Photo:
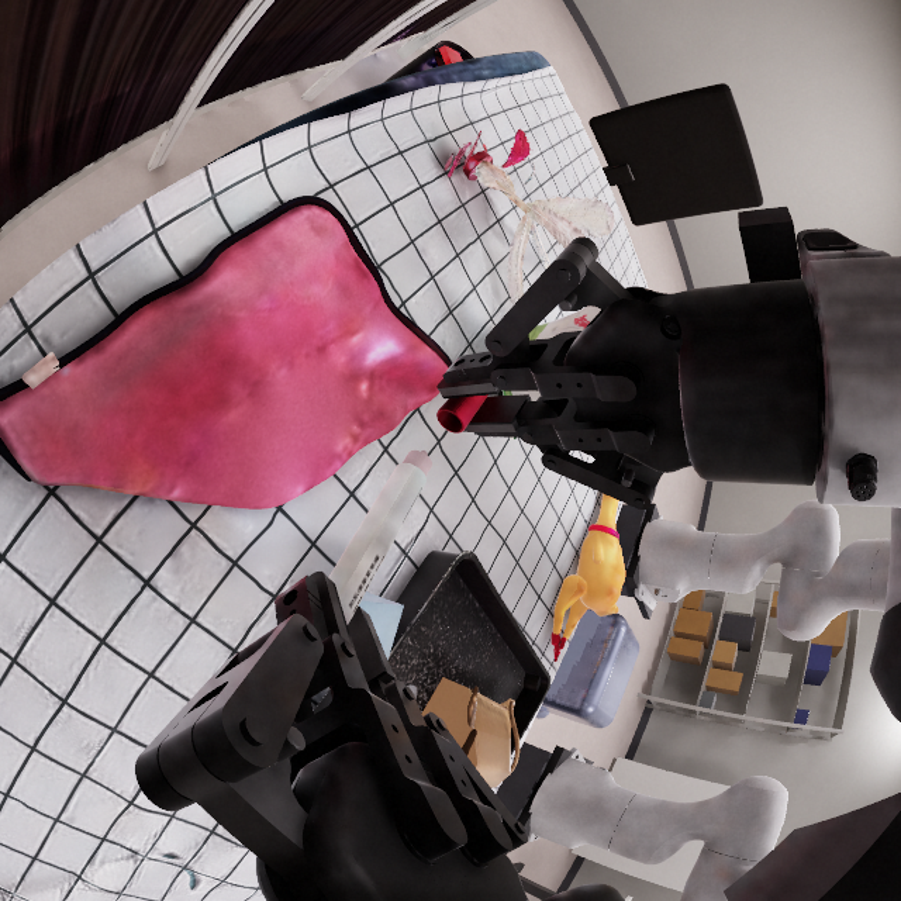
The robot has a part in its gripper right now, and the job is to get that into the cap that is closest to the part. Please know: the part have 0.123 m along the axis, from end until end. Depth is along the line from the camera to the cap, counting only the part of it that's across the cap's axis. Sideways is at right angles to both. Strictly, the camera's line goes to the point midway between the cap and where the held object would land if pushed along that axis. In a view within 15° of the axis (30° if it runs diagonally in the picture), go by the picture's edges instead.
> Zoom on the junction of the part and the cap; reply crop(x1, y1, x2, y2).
crop(360, 380, 510, 530)
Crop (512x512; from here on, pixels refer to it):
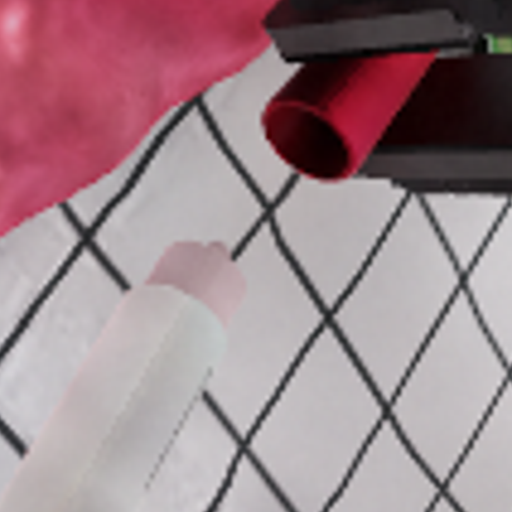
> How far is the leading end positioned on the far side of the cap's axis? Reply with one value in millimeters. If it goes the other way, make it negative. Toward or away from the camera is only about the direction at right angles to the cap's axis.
-2.8
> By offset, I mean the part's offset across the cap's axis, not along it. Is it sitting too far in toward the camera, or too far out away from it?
Too far in toward the camera
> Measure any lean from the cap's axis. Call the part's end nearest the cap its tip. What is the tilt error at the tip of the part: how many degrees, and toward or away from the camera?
9° away from the camera
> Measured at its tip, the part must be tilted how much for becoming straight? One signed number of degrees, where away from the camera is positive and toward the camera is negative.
-9°
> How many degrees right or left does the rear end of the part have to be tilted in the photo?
6° left.
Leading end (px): (221, 244)
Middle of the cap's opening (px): (307, 142)
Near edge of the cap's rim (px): (324, 120)
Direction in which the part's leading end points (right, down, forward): [0.36, -0.67, 0.65]
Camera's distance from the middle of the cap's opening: 23.0 cm
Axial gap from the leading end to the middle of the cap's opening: 24.1 mm
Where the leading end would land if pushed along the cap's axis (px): (311, 131)
